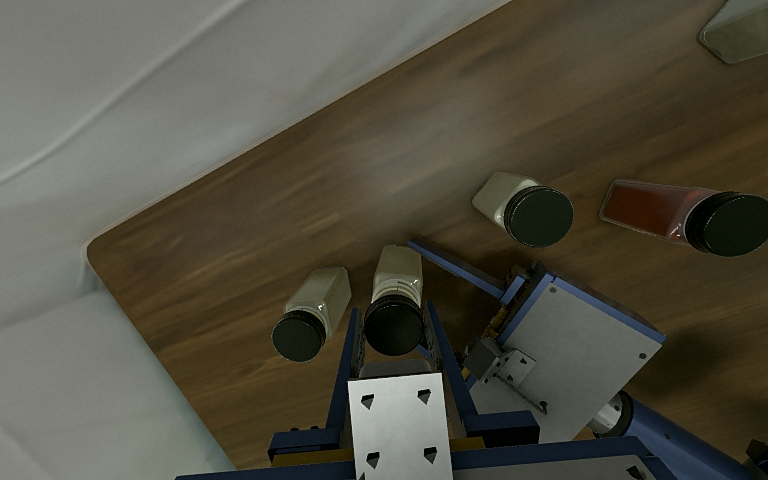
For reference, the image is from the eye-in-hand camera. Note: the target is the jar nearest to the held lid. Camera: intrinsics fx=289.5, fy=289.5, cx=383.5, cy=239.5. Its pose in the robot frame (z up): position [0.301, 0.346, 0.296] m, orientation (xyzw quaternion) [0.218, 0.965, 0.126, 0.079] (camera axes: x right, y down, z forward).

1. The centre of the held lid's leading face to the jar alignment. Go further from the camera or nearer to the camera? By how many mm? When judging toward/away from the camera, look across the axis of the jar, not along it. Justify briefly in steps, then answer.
Leading end at [393, 320], jar at [395, 309]
Gap along the axis ≈ 17.5 mm
Pushed straight on, it lands at [395, 308]
Its miss has a component of 0.8 px nearer to the camera
Scale that way ≈ 1.18 px/mm
Offset = 0.8 / 1.18 = 0.7 mm
Answer: 0.7 mm further

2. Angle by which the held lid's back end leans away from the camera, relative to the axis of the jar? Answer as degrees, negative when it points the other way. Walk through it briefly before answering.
If it were straight, the held lid would be seen about 32° from end-on
It's seen about 31° from end-on
Its back end leans 32 - 31 = 1° nearer to the camera, so its leading end points further from the camera
Answer: -1

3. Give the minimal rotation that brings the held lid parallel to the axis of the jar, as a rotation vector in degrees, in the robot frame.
[2, 7, 0]

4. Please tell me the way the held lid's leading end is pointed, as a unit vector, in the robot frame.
[0.11, -0.04, -0.99]

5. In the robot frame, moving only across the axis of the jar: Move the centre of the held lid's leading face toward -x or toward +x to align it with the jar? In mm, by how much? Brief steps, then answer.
Move to the right ≈ 0.1 mm, along [-0.85, 0.53, 0.00]
Move further from the camera ≈ 0.7 mm, along [0.53, 0.85, 0.00]
x: 0.1 × -0.85 + 0.7 × 0.53 = 0.3 mm
Answer: 0.3 mm +x

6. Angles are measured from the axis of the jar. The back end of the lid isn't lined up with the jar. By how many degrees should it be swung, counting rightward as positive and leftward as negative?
-7°

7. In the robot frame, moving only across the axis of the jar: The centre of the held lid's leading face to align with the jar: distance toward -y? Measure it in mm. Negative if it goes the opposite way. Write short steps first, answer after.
Move to the right ≈ 0.1 mm, along [-0.85, 0.53, 0.00]
Move further from the camera ≈ 0.7 mm, along [0.53, 0.85, 0.00]
y: 0.1 × 0.53 + 0.7 × 0.85 = 0.6 mm
Answer: -0.6

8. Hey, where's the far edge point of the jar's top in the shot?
[392, 329]

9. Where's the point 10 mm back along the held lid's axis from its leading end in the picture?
[394, 328]

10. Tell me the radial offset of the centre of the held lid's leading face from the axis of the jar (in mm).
0.7
